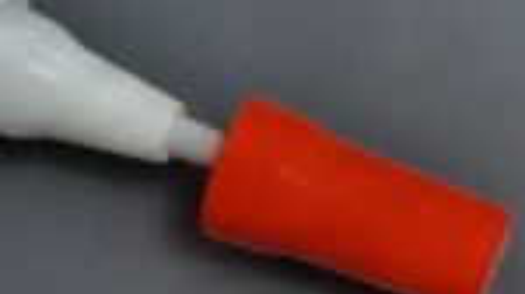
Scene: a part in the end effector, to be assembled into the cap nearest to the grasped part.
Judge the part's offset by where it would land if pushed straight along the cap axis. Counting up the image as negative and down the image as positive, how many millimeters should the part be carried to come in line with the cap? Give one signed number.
+0.8 mm
